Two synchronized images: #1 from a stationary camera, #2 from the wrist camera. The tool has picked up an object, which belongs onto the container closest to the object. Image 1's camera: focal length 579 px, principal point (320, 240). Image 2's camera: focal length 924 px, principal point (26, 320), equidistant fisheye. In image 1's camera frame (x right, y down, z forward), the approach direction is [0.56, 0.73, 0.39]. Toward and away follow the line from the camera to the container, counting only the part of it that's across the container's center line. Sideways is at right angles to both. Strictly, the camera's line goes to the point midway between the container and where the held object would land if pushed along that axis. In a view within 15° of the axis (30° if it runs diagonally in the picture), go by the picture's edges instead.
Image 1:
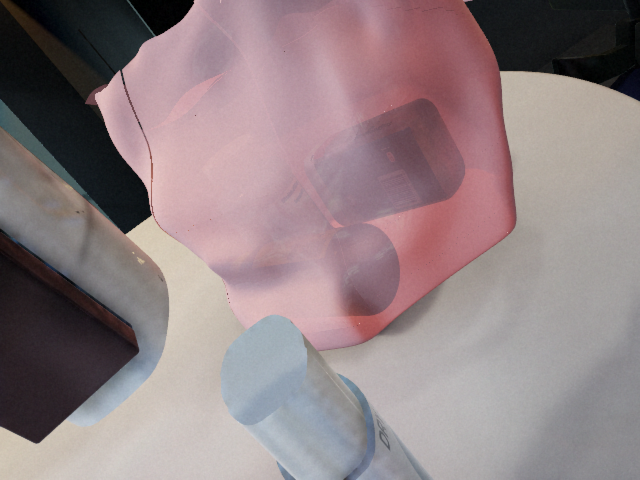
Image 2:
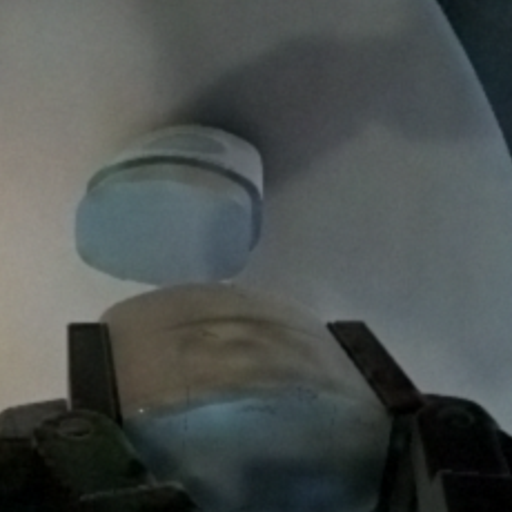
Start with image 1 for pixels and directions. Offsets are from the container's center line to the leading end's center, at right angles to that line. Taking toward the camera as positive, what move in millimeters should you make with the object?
-10.2 mm

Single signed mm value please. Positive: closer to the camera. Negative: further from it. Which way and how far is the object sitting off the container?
10.2

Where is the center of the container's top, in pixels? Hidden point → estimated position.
(260, 363)

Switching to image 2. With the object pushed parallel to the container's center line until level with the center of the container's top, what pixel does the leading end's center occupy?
(220, 301)

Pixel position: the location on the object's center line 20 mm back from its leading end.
(227, 399)

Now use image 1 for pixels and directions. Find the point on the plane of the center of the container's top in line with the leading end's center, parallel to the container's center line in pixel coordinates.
(221, 434)

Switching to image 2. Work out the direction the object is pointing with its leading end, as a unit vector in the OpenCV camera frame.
[0.03, -0.36, 0.93]

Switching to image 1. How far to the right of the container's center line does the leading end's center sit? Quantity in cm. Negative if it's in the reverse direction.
-1.76

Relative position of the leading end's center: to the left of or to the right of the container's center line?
Left

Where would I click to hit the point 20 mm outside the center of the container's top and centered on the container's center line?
(209, 307)

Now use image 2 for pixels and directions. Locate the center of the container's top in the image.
(162, 234)

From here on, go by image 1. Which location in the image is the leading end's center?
(109, 326)

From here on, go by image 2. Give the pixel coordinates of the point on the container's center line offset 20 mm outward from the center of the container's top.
(151, 255)

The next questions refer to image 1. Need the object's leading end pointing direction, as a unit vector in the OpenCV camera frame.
[0.52, 0.62, 0.58]

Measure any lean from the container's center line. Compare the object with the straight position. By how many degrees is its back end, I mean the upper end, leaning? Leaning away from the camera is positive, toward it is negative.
-12°

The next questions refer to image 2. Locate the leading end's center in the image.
(210, 353)

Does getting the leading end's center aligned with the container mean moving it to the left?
Yes

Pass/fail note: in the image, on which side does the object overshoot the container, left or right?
Right
